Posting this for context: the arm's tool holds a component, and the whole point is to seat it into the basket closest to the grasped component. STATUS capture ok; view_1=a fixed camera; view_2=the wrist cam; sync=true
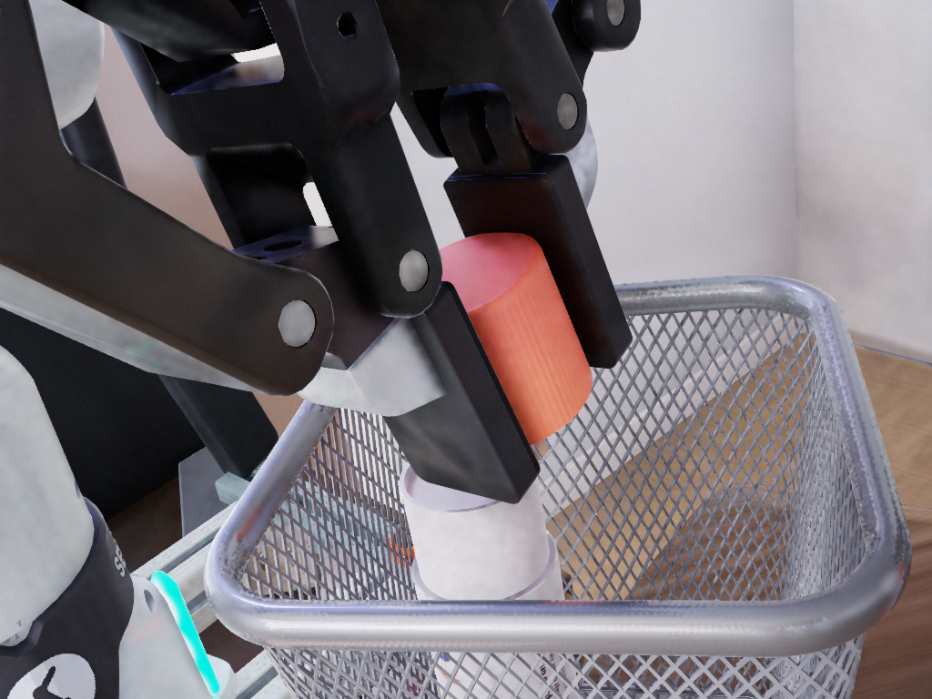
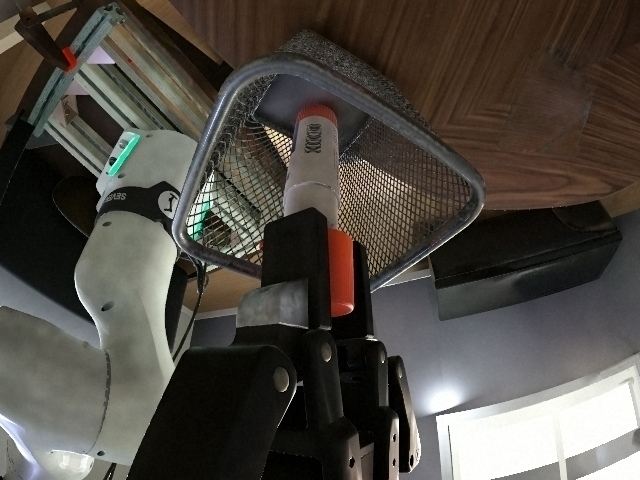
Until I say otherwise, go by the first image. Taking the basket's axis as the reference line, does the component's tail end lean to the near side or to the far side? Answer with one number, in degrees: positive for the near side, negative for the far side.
4

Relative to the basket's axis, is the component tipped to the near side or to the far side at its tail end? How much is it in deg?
near side, 4 deg

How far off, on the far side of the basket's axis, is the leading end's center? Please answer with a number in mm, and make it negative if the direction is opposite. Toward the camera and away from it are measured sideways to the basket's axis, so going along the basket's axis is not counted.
-1.6

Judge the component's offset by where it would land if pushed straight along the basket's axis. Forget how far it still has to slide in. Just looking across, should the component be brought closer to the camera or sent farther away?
farther away

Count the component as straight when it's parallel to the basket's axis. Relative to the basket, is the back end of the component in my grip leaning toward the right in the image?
No

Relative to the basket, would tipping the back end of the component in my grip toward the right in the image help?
Yes

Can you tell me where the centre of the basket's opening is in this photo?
(554,410)

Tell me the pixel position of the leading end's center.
(515,400)

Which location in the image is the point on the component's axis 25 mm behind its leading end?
(459,277)

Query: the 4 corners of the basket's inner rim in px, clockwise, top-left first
(374,307), (807,276), (889,604), (200,598)

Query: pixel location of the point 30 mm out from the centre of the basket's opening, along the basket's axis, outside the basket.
(529,248)

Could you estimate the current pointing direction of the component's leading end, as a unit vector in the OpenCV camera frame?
[0.37, 0.79, 0.49]

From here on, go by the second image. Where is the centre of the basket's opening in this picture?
(317,223)

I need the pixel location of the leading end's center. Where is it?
(316,243)

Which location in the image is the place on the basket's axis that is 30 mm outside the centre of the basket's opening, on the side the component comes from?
(316,297)

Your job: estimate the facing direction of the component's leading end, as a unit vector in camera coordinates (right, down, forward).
[0.01, -0.90, 0.44]

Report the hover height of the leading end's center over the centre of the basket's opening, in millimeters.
4.1 mm

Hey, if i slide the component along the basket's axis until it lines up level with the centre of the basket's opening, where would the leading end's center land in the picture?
(316,234)

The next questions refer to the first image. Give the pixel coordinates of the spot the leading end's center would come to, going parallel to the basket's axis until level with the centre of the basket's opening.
(519,421)

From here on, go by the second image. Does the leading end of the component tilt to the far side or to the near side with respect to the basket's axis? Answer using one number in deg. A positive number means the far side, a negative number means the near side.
-12

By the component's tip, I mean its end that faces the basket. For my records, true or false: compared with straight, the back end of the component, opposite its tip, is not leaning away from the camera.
False
